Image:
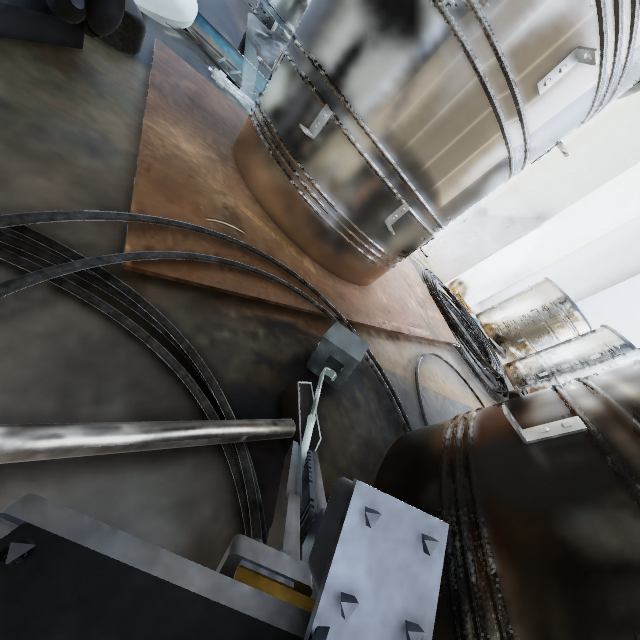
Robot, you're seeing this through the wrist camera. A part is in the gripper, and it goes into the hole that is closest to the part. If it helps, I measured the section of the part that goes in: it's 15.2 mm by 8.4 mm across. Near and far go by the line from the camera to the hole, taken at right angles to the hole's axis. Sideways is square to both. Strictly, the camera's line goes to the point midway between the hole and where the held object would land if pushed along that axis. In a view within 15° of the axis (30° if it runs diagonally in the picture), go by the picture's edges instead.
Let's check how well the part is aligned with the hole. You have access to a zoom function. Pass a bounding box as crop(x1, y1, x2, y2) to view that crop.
crop(270, 320, 370, 420)
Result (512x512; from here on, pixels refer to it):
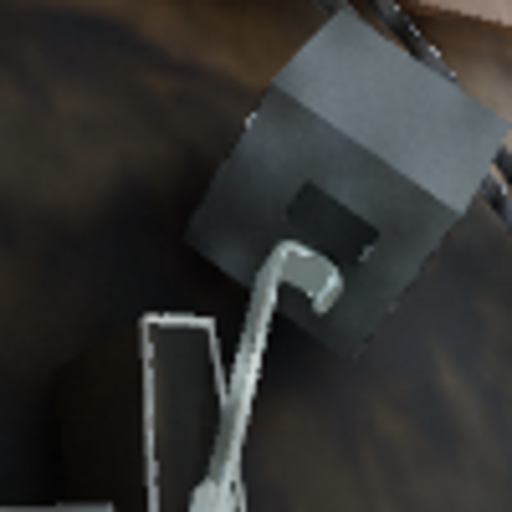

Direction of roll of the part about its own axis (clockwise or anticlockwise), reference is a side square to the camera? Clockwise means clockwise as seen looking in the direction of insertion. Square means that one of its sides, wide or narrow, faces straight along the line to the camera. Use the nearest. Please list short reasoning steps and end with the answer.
Across its leading end, its midline runs from (276, 250) to (330, 278)
Square to the camera, that would run from (273, 257) to (333, 271)
So it's rolled about 18° clockwise
Answer: clockwise

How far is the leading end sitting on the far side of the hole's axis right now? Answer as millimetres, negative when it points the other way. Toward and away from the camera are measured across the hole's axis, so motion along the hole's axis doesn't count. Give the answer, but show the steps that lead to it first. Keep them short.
Leading end at (303, 264), hole at (331, 224)
Gap along the axis ≈ 13.2 mm
Pushed straight in, it lands at (327, 230)
Its miss has a component of 7.1 px further from the camera
Scale that way ≈ 3.84 px/mm
Offset = 7.1 / 3.84 = 1.8 mm
Answer: +1.8

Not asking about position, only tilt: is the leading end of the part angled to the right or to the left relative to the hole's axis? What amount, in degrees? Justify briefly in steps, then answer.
Leading end at (303, 264)
50 mm back along its center line: (264, 453)
If it were straight, that would be at (189, 423)
The difference has a component of 78.6 px to the right
At about 6.2 px/mm, that's 78.6 / 6.2 = 12.7 mm
Its back end leans asin(12.7 / 50) = 15° that way, so its leading end points to the left
Answer: left, 15 deg
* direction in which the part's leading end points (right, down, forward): [0.16, -0.43, 0.89]
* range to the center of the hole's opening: 26.5 cm
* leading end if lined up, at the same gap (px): (307, 258)
